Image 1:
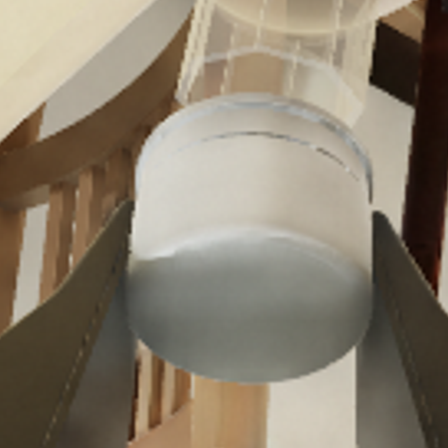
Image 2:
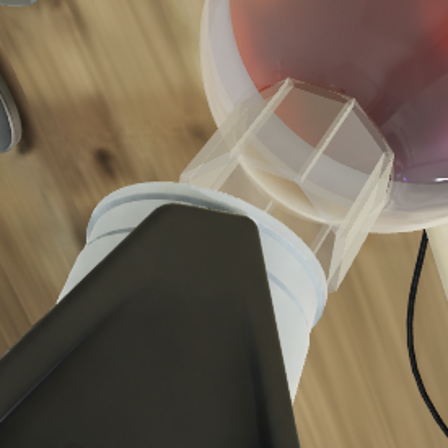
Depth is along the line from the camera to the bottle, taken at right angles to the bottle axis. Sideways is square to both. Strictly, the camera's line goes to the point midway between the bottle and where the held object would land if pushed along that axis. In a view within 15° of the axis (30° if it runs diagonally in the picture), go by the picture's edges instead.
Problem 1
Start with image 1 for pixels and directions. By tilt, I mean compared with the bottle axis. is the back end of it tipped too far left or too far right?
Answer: right
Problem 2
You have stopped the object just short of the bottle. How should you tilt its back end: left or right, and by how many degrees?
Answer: Left, 6°
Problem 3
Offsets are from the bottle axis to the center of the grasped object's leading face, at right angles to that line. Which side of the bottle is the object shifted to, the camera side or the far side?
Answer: The far side, 3.2 mm.
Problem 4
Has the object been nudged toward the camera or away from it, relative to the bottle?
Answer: Away from it
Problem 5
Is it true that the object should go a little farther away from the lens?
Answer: No
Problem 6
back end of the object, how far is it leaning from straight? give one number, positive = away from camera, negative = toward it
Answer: -15°
